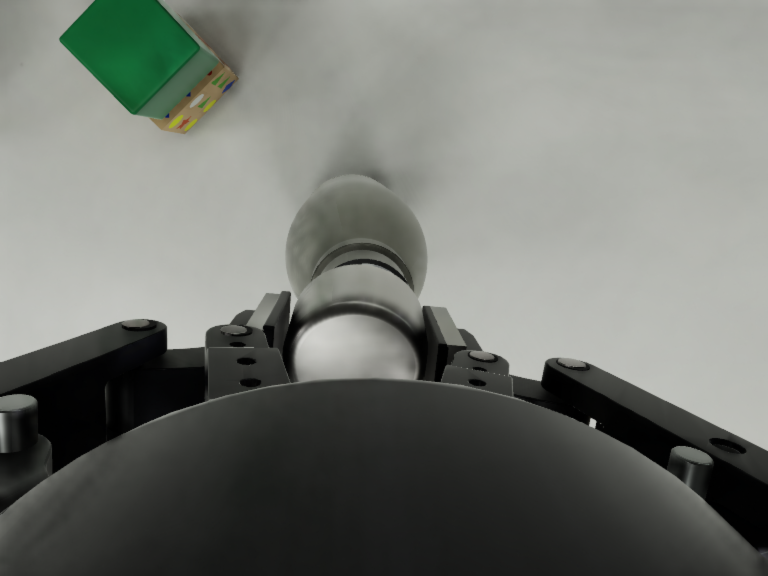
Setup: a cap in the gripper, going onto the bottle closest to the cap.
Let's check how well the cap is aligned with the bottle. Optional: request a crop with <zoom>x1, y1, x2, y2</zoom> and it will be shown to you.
<zoom>280, 250, 470, 440</zoom>
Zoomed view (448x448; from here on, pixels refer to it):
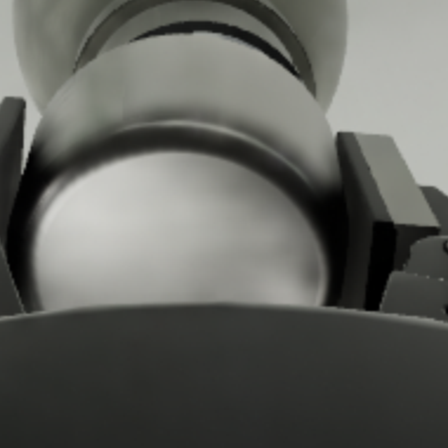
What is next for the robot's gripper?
Swing the cap's rear end 4° to the right and 10° nearer to the camera, pivoting on its leading end. Shift the cap 2.1 mm to the right and 1.9 mm nearer to the camera. Then guide it straight on.
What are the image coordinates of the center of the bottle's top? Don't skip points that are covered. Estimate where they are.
[197, 138]
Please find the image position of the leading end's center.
[184, 173]
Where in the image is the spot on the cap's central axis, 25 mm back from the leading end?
[179, 274]
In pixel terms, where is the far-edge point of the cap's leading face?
[199, 303]
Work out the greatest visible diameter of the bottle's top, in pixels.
240 px
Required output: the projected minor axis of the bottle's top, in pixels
228 px
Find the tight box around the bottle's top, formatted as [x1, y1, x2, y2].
[78, 21, 315, 251]
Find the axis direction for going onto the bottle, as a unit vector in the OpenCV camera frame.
[-0.06, -0.22, 0.97]
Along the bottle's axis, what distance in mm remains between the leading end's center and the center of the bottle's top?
Unclear from nearly end-on: about 4 to 24 mm. A side view would help.
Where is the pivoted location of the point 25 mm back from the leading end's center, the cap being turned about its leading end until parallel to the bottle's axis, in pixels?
[189, 236]
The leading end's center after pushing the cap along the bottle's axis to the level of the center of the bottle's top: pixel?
[183, 153]
